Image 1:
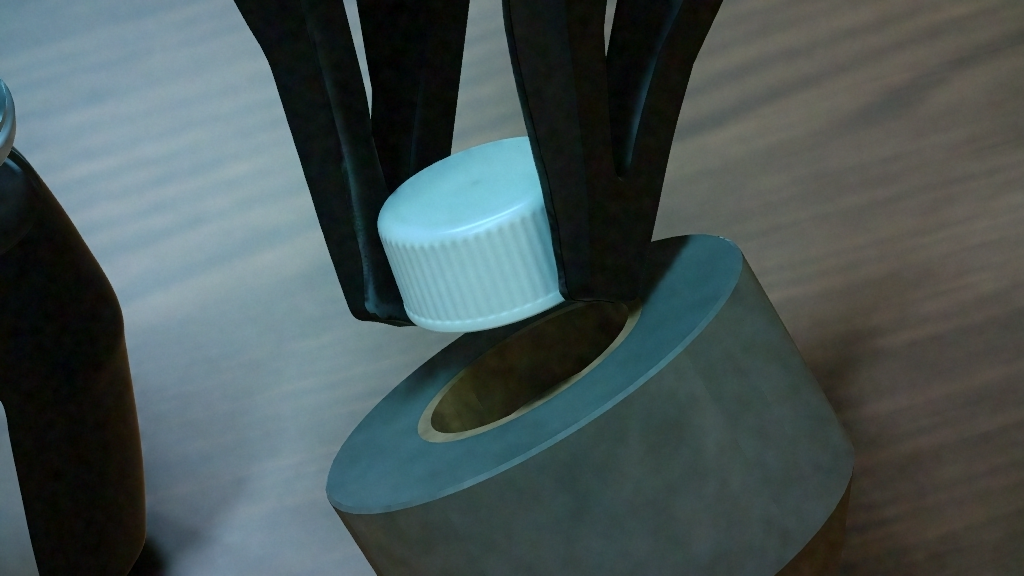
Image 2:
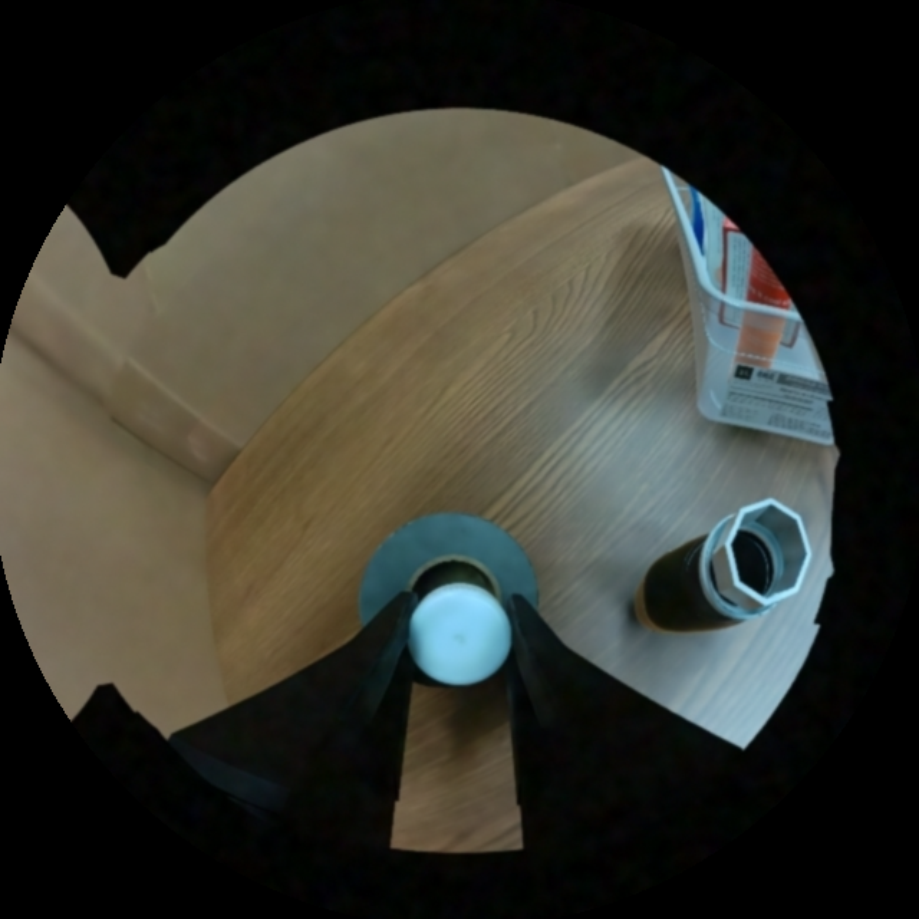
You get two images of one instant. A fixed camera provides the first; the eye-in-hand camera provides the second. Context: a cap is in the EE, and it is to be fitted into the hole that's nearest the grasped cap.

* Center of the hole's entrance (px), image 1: (529, 366)
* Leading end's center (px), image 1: (510, 277)
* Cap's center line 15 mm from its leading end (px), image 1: (476, 183)
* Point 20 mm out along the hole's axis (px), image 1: (455, 246)
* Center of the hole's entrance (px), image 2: (454, 604)
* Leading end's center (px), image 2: (459, 628)
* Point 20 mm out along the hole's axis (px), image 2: (468, 614)
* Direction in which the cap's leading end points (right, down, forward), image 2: [0.00, 0.31, 0.95]
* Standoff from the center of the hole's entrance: 10.8 mm
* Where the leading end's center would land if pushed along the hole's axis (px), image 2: (452, 622)
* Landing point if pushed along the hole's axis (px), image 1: (549, 341)
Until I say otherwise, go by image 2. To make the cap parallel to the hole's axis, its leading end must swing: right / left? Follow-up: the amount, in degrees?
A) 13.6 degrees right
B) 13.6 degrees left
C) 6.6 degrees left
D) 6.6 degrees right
B
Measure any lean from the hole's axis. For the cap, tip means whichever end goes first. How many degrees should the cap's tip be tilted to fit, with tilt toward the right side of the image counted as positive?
-13.6°
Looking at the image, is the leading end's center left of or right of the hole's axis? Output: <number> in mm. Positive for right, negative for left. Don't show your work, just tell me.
-0.5
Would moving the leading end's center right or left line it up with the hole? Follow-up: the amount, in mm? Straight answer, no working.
Right, 0.5 mm
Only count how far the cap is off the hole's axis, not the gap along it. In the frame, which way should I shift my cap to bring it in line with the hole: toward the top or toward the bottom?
top
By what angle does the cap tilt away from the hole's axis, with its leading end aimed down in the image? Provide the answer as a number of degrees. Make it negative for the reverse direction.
1.4
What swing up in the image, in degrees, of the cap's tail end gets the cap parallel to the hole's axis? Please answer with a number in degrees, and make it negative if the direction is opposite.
-1.4
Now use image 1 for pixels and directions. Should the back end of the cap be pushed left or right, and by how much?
Left, 10.4°
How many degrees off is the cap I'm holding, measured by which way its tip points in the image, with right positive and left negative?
-10.4°
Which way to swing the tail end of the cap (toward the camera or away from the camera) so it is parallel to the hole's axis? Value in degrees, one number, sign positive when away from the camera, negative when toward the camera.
9.0
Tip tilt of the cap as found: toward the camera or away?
As found, the tip is tilted 9.0° away from the camera.
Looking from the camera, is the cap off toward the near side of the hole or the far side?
Far side
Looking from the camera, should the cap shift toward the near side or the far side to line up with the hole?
Near side
